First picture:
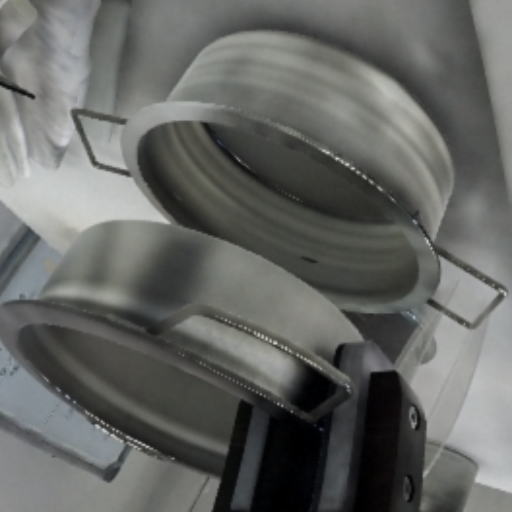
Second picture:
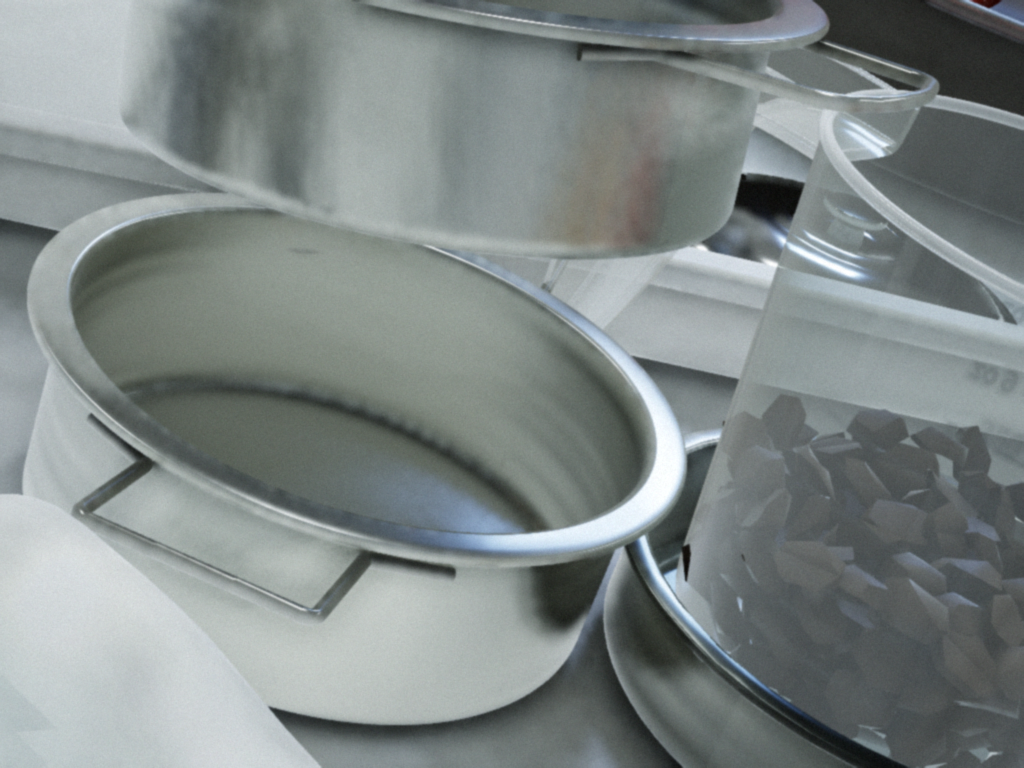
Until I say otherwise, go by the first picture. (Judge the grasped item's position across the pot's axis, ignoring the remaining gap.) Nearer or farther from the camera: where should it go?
farther
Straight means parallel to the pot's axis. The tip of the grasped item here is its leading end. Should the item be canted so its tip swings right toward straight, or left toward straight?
Right
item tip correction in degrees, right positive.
2.8
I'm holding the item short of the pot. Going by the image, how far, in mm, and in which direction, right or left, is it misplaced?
0.8 mm, left
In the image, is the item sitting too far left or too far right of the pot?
Left
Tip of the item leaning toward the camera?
No
